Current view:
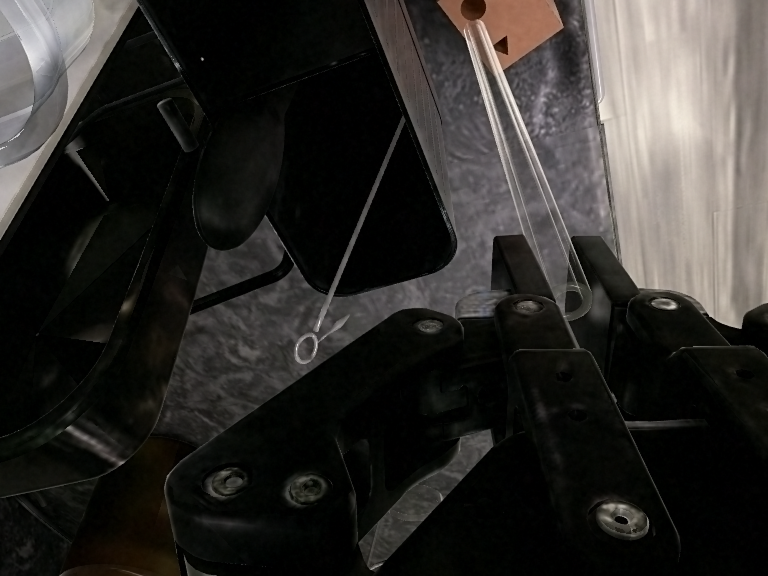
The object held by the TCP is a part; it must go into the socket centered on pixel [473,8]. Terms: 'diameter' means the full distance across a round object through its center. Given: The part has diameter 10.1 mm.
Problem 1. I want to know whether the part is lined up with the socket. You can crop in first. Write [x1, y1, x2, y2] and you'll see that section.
[420, 0, 520, 100]
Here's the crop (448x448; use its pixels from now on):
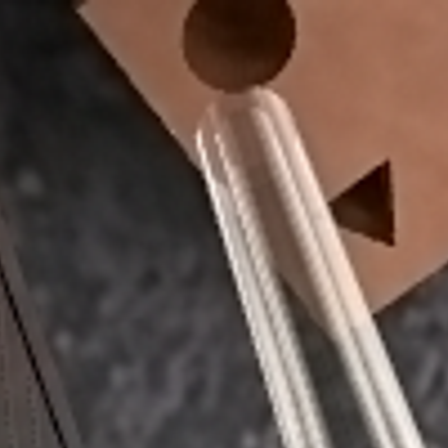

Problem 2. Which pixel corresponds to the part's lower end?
(246, 138)

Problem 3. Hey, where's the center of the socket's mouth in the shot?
(238, 36)

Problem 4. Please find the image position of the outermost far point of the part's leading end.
(253, 187)

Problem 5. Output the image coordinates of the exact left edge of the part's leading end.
(196, 149)

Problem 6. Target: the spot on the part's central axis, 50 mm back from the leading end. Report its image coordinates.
(300, 294)

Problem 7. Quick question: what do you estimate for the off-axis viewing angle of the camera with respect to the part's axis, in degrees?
16.3°

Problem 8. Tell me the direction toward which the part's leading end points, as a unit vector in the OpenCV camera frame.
[0.01, -0.58, 0.82]

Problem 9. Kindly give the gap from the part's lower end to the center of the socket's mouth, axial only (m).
0.0008 m

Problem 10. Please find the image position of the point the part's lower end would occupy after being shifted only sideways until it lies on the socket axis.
(239, 39)

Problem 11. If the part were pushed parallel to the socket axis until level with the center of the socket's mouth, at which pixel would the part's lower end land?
(245, 134)

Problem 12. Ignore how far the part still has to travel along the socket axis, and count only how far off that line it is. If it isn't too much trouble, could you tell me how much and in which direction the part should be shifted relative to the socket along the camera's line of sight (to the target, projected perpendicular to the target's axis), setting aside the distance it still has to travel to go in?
10.0 mm toward the camera

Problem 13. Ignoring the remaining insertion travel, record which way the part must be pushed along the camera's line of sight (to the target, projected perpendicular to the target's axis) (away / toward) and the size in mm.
Toward, 10.0 mm

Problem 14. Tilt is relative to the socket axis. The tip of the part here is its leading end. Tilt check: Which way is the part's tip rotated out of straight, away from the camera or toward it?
The tip is rotated 7.0° away from the camera.

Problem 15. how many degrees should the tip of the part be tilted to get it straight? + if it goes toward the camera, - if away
+7.0°
